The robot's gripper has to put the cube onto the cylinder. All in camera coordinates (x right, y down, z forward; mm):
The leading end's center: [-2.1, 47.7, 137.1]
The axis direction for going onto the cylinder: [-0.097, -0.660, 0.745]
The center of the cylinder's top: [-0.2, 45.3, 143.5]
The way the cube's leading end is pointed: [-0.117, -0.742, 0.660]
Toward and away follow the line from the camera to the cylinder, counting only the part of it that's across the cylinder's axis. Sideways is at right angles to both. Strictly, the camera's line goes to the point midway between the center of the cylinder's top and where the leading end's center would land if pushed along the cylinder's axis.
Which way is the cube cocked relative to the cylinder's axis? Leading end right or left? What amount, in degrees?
left, 1°
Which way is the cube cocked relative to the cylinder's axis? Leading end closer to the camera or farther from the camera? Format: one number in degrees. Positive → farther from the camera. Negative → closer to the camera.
-7
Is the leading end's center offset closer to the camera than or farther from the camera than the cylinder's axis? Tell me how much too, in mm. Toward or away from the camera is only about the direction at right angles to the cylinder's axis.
closer, 3 mm
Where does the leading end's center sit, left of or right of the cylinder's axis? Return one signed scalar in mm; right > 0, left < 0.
-2
